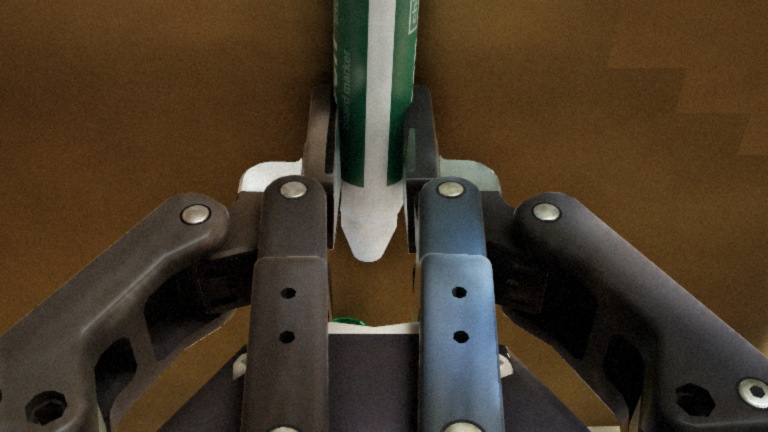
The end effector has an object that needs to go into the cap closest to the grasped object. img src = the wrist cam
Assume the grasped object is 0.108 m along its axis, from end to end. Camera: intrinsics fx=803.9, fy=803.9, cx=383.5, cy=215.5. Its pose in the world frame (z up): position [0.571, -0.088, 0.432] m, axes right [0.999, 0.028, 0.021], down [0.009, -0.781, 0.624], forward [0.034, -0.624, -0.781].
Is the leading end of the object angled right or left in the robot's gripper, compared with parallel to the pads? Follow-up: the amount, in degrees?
Left, 1°
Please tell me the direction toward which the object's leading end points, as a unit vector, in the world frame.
[-0.01, -1.00, -0.02]
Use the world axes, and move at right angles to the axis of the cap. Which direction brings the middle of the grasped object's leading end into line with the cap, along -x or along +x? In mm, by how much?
-x, 6.3 mm
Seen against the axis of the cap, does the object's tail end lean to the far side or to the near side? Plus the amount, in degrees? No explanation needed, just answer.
Near side, 1°
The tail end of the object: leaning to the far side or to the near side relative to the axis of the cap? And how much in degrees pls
Near side, 1°
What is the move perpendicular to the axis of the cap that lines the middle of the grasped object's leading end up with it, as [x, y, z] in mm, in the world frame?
[-6.3, 0.0, 2.2]
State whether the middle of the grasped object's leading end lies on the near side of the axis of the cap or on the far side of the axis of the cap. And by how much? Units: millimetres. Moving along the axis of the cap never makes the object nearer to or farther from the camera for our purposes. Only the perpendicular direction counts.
Far side, 2.2 mm
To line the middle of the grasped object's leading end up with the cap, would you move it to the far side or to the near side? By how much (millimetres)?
Near side, 2.2 mm
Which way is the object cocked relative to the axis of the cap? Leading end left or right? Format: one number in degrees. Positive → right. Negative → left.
-1
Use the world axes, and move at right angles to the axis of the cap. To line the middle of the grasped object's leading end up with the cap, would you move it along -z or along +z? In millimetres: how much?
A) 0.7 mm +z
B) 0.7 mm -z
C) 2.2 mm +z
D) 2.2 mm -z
C
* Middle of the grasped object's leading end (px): (367, 251)
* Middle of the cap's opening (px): (344, 337)
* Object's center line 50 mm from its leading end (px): (373, 88)
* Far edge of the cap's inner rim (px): (344, 318)
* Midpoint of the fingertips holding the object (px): (371, 119)
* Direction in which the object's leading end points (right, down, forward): [-0.04, 0.77, 0.64]
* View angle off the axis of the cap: 43°
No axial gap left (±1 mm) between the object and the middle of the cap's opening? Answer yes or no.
No
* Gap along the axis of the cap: 30.9 mm
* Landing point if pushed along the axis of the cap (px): (366, 331)
